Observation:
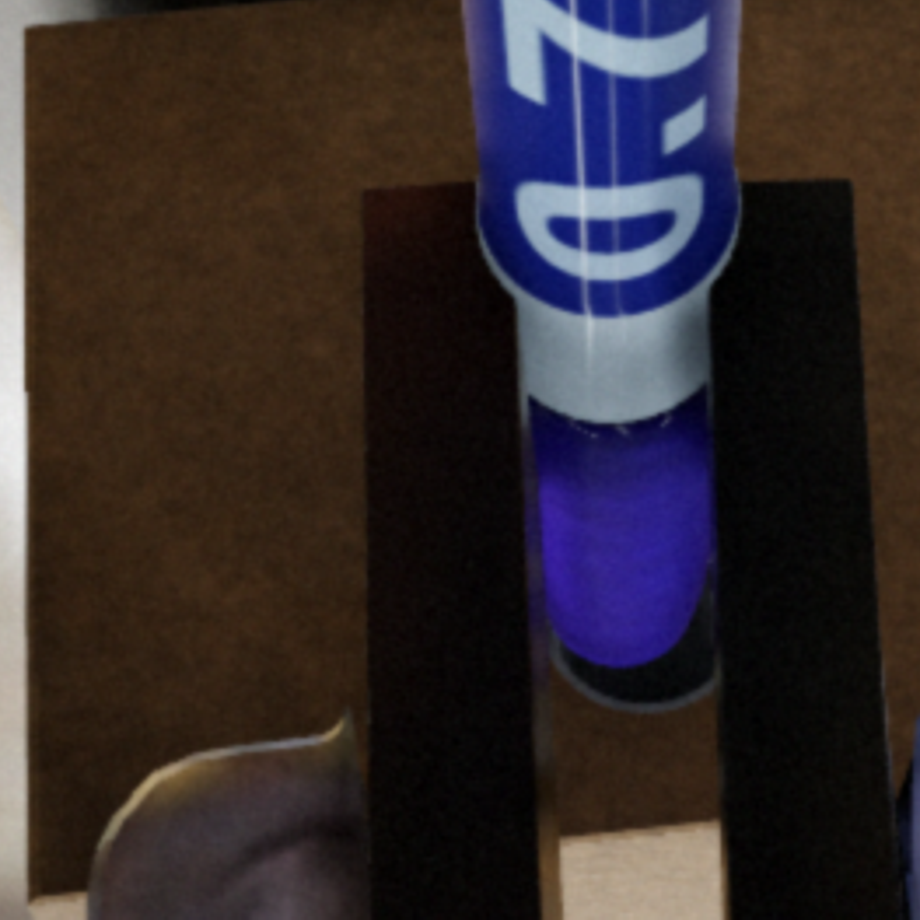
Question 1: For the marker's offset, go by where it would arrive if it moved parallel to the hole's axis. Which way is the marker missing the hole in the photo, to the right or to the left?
It's missing it to the left.

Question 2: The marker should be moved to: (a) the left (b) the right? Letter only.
b

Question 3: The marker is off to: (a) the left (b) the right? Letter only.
a

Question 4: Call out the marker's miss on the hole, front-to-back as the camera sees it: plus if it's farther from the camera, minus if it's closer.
-5.9 mm

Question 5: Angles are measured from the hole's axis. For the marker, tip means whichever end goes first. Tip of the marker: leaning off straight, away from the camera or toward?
Away

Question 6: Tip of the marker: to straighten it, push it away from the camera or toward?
Toward
